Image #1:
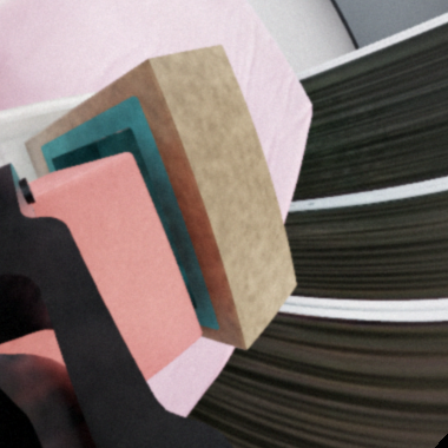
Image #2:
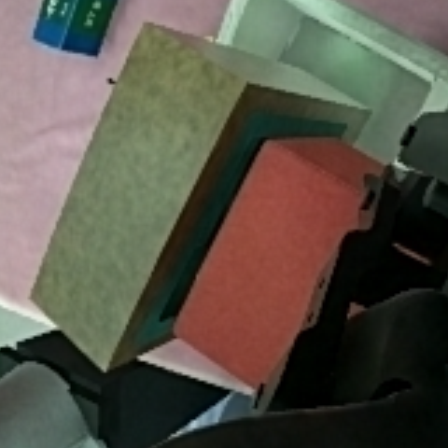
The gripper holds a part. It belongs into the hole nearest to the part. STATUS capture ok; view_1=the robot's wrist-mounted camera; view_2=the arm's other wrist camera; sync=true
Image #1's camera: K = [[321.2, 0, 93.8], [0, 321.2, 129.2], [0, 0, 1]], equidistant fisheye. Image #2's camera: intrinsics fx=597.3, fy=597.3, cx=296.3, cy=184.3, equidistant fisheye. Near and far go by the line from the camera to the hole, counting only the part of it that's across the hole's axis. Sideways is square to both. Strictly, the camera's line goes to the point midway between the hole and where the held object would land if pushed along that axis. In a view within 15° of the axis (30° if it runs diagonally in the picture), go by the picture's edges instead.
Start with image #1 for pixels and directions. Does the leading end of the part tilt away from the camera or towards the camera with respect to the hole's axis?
towards

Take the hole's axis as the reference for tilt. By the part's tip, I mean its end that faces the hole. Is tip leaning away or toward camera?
toward

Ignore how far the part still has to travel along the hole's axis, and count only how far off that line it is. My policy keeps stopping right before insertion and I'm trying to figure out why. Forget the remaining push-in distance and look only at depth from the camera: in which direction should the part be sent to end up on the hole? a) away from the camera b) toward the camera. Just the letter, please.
a

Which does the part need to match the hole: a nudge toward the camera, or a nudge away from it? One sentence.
It needs a nudge away from the camera.

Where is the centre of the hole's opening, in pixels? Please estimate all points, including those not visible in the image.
(112, 224)

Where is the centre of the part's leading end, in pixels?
(119, 242)

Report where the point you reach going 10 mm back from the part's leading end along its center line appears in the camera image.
(98, 254)

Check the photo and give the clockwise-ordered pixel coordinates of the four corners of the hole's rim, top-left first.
(51, 158), (130, 126), (198, 309), (100, 280)

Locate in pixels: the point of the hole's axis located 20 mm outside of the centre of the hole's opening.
(73, 245)

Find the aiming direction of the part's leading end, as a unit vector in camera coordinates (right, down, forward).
[0.82, -0.33, 0.47]

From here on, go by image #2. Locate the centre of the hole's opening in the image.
(252, 224)

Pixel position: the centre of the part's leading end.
(258, 224)

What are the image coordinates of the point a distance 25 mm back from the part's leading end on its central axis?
(319, 262)

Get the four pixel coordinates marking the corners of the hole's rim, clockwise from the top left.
(252, 137), (332, 141), (252, 282), (156, 324)

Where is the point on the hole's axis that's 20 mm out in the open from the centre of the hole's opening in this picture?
(295, 255)

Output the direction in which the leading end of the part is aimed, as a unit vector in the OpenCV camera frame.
[-0.83, -0.50, 0.25]

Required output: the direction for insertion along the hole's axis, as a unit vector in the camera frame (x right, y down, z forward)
[-0.79, -0.53, 0.30]

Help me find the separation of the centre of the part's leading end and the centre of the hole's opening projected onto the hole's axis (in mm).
6 mm

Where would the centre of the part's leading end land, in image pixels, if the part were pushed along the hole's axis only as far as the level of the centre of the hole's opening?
(246, 215)

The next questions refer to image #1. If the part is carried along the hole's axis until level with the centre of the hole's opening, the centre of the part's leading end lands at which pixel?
(129, 236)

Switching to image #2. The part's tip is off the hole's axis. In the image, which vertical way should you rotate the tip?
Up

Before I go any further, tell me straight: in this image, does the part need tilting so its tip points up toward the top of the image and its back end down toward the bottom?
Yes
